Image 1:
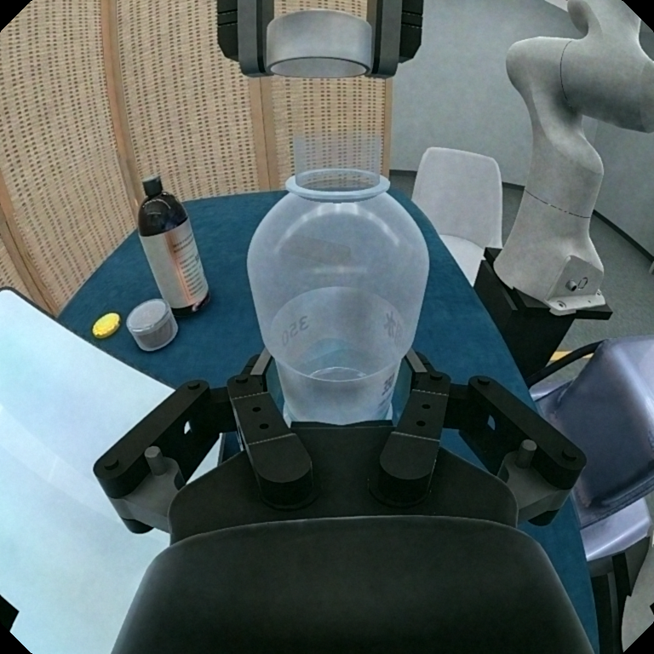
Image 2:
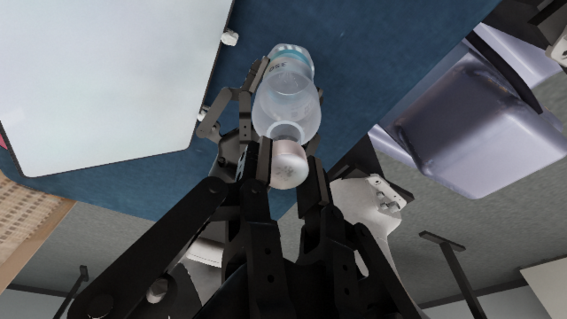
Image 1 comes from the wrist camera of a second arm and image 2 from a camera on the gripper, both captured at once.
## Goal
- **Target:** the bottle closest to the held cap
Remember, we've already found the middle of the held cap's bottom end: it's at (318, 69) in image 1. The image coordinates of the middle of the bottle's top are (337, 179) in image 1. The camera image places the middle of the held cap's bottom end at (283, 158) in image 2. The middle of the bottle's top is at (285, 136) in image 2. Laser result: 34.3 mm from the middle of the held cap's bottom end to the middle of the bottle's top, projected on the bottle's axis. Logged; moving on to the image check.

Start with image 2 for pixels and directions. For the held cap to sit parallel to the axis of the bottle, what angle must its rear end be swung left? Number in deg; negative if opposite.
6
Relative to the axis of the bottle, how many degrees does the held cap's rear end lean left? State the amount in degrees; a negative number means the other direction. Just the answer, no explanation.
-6
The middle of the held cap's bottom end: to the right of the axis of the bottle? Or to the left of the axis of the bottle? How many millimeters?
0.7 mm left
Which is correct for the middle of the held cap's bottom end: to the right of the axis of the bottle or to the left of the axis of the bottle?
Left
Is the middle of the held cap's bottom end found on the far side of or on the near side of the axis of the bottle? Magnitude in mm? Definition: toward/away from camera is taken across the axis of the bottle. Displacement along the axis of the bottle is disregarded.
8.9 mm to the near side
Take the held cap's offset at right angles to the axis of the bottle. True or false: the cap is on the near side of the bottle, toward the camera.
True
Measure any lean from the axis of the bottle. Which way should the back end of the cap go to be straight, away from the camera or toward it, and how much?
Away from the camera, 6 degrees.
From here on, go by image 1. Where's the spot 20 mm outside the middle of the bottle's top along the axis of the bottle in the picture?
(336, 114)
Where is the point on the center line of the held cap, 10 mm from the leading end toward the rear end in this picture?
(319, 40)
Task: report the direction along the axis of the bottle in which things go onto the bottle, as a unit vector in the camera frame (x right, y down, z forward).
[0.02, 0.73, 0.68]
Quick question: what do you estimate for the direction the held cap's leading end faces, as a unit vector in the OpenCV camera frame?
[-0.02, 0.82, 0.58]
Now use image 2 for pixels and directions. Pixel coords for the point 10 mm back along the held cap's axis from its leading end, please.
(284, 167)
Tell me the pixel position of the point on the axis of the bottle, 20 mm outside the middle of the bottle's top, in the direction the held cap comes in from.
(284, 153)
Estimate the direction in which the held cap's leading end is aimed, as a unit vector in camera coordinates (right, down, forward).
[-0.07, -0.63, 0.78]
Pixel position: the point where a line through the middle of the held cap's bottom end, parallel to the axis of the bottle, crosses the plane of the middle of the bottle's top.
(284, 127)
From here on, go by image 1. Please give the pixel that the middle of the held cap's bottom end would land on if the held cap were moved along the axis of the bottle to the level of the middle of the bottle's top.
(321, 173)
